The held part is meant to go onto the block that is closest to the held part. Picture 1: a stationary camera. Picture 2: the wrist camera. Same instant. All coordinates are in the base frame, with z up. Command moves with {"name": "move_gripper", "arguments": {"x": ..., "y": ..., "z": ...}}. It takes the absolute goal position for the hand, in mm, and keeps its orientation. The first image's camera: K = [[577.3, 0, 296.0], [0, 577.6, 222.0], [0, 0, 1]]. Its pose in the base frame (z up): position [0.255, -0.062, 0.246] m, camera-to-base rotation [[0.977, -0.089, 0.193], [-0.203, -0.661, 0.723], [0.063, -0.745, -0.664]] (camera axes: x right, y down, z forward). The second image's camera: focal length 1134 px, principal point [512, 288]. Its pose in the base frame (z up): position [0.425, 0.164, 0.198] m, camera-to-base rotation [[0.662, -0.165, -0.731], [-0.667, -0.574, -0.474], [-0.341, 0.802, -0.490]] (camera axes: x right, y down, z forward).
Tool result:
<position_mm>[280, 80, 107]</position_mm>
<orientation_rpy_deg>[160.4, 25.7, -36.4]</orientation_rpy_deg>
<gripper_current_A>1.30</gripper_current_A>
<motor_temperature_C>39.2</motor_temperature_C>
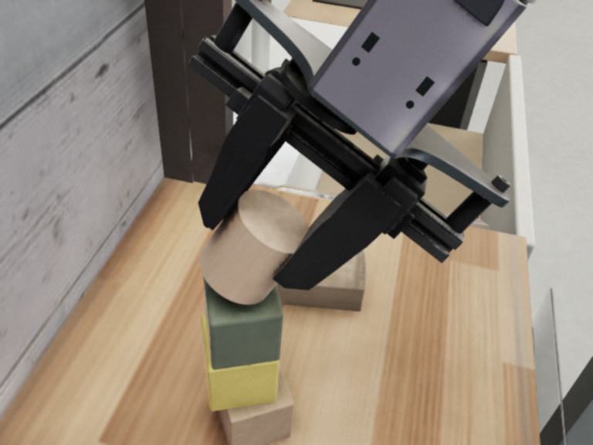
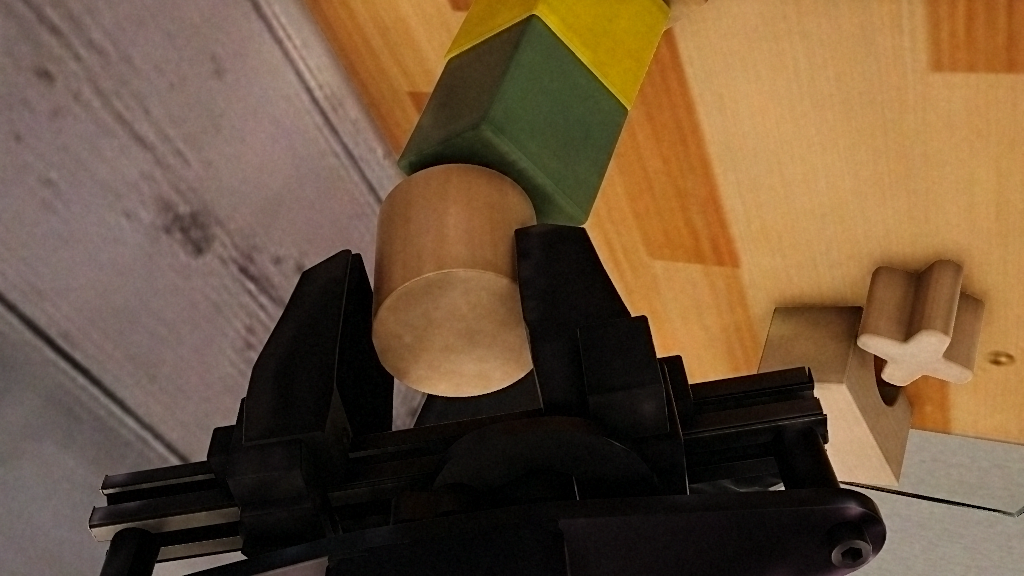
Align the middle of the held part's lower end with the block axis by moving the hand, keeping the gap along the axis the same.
{"name": "move_gripper", "arguments": {"x": 282, "y": 78, "z": 107}}

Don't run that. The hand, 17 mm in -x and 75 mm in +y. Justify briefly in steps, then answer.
Now at [280, 80, 107]
Move by [-17, 75, 0]
x: 280 - 17 = 263
y: 80 + 75 = 155
z: 107 + 0 = 107
Final answer: {"name": "move_gripper", "arguments": {"x": 263, "y": 155, "z": 107}}

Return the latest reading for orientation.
[160.4, 25.7, -36.4]
